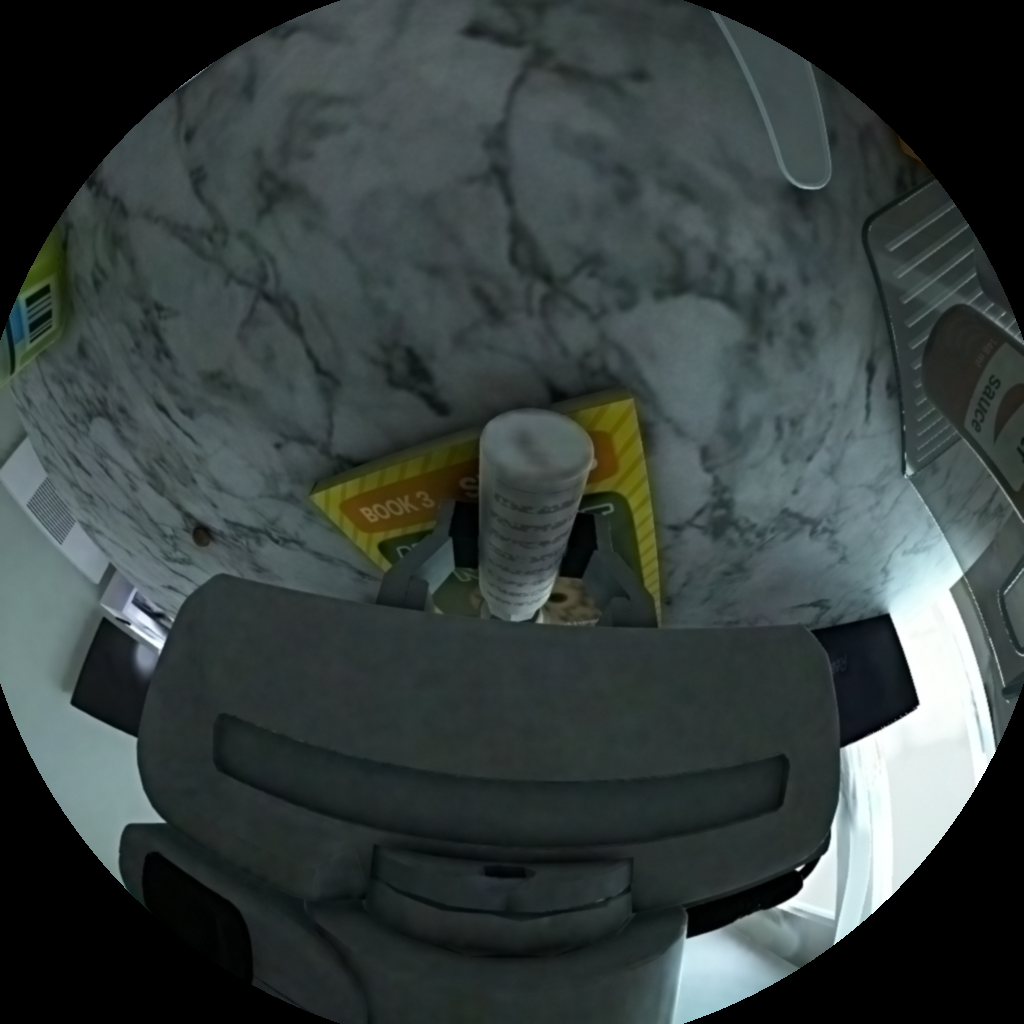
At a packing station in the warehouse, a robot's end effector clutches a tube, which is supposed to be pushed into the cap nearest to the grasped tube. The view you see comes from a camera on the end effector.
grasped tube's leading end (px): [513, 598]
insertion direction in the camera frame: [0.18, 0.69, 0.70]
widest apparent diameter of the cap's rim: 56 px
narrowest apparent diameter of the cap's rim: 47 px
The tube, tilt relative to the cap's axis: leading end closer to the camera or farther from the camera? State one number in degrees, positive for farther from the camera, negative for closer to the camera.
9
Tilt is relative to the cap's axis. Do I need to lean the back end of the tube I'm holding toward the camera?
No.
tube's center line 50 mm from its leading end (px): [524, 525]
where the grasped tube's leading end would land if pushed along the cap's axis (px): [517, 609]
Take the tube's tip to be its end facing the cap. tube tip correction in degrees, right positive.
13
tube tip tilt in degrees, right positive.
-13
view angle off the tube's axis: 27°
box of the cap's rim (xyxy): [480, 586, 535, 634]
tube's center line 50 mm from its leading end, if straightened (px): [485, 518]
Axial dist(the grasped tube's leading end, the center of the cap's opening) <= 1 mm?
no
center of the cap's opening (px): [507, 609]
